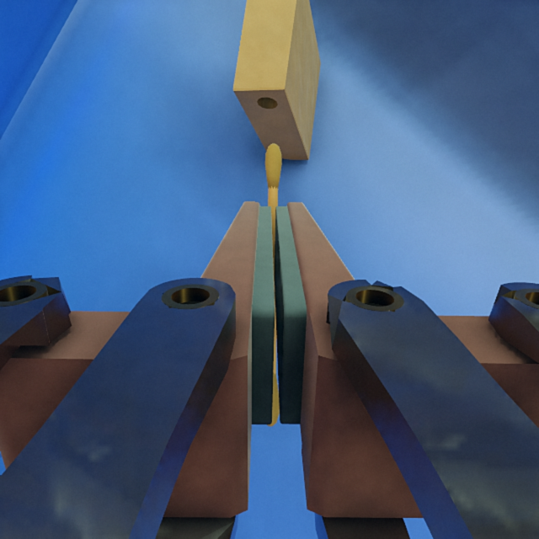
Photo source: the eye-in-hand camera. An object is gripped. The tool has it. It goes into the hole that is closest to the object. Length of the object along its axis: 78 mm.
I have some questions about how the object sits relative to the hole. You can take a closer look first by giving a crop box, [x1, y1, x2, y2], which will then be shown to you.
[190, 70, 380, 260]
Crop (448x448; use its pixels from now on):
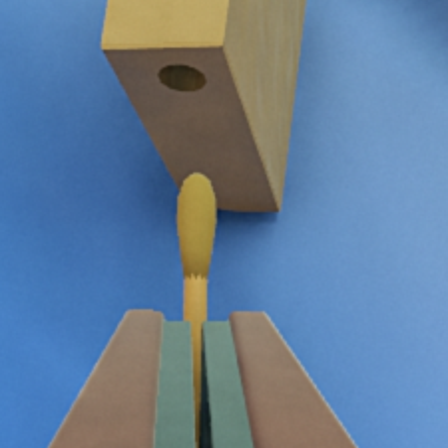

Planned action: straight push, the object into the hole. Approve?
No. Swing the object's rear end 6.7° left, pivoting on its leading end. Move the object 3.5 mm left and 1.8 mm farther from the camera. Then slide it straight in.
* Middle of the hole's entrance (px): (182, 78)
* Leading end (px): (196, 175)
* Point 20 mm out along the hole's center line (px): (161, 227)
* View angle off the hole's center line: 59.5°
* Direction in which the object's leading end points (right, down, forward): [0.01, -0.99, 0.15]
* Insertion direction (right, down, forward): [0.13, -0.98, 0.15]
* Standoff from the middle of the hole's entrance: 13.5 mm
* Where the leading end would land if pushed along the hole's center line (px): (210, 74)
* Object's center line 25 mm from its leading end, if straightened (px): (170, 372)
